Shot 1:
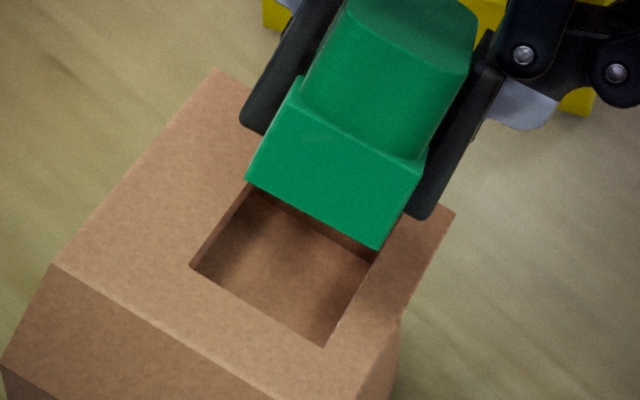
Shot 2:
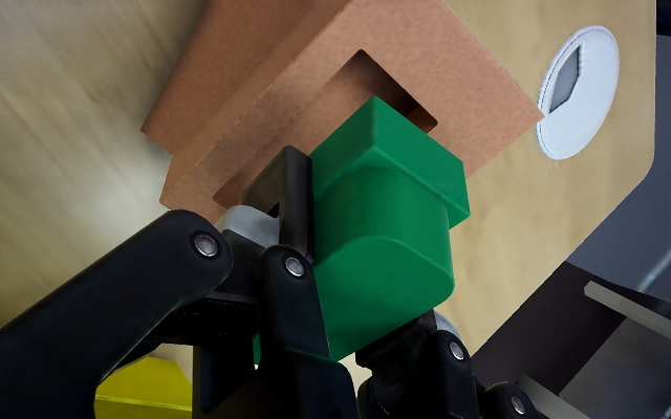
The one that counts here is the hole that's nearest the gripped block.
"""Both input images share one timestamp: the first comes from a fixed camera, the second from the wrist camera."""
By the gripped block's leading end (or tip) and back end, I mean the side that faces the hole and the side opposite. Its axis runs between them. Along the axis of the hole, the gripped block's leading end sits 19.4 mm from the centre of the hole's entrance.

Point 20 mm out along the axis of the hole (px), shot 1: (342, 169)
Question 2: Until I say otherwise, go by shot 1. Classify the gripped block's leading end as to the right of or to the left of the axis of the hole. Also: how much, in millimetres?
2.6 mm left
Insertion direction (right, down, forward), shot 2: [-0.08, -0.58, 0.81]
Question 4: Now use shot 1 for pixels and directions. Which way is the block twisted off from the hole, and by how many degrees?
Counterclockwise, 5°
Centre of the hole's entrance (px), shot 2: (322, 161)
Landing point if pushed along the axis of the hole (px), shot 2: (333, 161)
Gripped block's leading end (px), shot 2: (338, 197)
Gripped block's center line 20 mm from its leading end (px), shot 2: (334, 253)
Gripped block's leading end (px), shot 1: (327, 169)
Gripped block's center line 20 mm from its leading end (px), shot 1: (371, 91)
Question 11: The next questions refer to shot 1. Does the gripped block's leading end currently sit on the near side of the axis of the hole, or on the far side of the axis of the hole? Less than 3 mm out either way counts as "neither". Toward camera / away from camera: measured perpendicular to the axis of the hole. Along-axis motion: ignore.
neither
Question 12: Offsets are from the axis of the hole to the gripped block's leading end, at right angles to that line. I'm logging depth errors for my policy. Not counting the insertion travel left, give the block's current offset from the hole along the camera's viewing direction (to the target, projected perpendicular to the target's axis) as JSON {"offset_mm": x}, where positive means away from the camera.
{"offset_mm": -2.3}
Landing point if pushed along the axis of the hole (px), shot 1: (288, 235)
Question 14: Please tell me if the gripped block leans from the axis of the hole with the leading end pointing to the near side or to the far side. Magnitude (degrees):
13° to the near side
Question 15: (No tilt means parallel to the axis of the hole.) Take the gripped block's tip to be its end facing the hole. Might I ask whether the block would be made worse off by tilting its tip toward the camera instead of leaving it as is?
Yes
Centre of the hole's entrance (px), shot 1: (301, 236)
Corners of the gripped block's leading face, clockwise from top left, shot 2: (230, 227), (374, 93), (464, 162), (313, 273)
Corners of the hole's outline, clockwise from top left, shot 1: (281, 135), (405, 210), (324, 349), (186, 266)
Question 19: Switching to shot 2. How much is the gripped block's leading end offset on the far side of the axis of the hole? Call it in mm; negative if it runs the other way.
0.5
